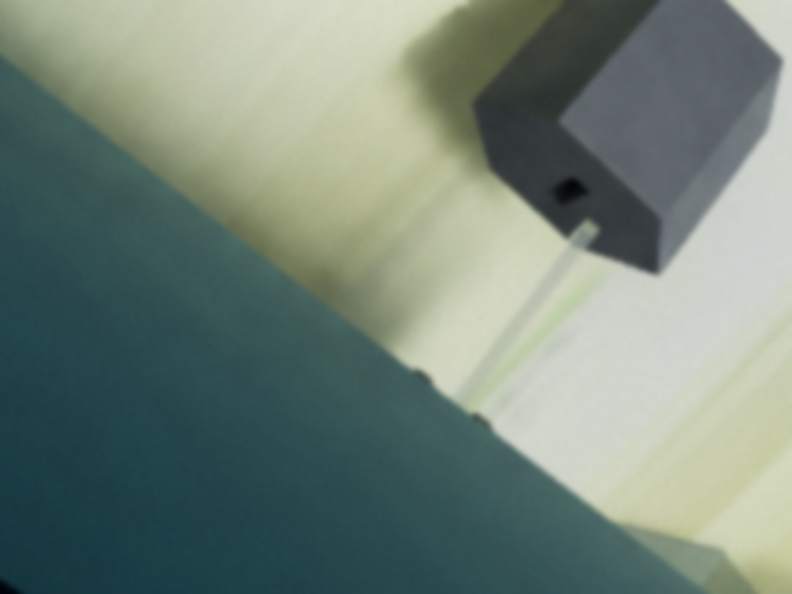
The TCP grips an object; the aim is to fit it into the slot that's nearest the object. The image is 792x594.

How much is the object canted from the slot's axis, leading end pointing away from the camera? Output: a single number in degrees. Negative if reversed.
-8

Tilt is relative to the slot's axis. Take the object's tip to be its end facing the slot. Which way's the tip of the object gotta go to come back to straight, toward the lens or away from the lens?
Away

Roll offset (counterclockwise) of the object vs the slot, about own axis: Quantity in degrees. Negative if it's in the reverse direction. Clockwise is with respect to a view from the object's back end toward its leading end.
11

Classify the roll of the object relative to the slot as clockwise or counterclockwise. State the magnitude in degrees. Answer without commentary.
Counterclockwise, 11°

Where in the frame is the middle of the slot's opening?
(567, 191)

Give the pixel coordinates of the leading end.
(589, 228)

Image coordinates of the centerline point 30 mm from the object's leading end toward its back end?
(483, 368)

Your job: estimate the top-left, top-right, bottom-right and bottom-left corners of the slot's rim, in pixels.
(545, 190), (573, 176), (590, 192), (562, 205)

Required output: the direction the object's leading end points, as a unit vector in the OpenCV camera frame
[0.61, -0.79, 0.00]

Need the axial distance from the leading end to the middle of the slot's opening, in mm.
3 mm

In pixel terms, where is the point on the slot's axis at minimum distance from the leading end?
(558, 202)

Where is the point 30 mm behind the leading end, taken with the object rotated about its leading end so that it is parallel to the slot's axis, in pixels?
(481, 363)

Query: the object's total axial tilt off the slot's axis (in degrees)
8°
